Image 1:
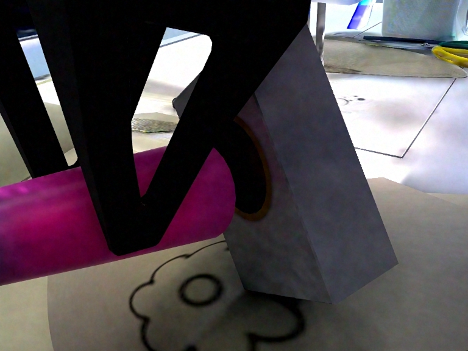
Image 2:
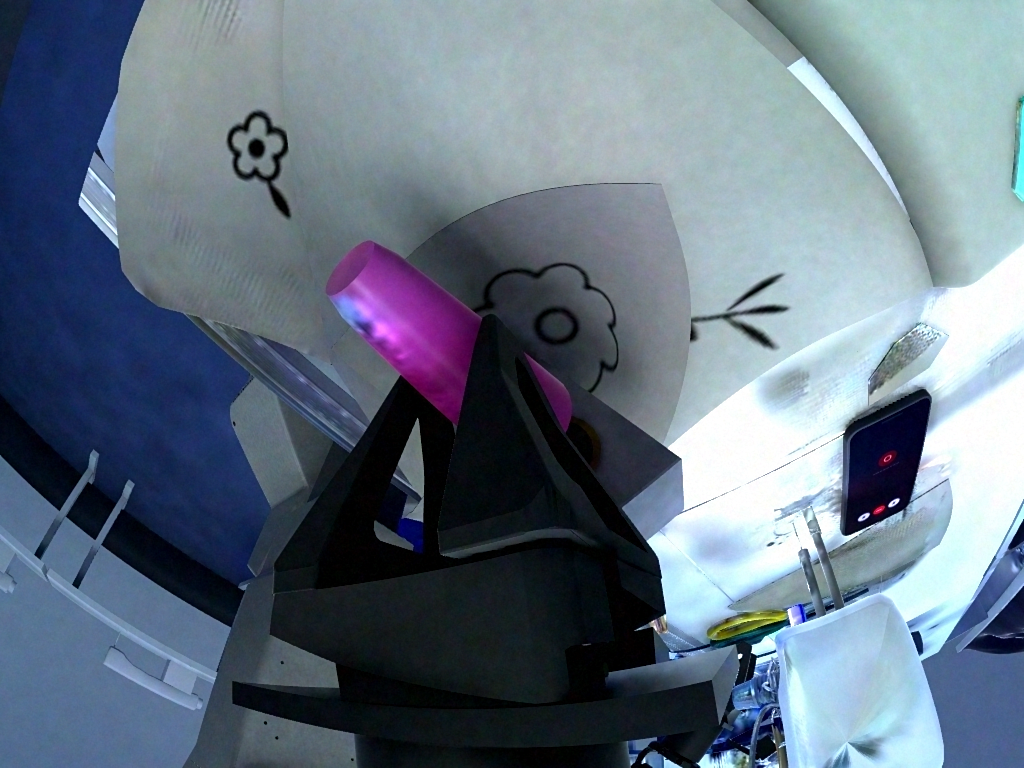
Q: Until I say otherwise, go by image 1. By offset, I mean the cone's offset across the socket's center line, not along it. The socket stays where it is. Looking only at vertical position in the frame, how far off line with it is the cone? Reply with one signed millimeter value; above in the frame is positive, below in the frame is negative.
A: -3.1 mm
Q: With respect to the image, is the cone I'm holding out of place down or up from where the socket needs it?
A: down
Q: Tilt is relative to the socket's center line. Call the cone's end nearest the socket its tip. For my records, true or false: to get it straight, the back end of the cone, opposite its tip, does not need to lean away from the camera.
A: False
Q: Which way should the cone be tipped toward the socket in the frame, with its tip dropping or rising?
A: rising
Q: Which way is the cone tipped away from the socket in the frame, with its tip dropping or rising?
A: dropping
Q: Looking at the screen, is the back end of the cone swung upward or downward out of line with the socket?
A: upward
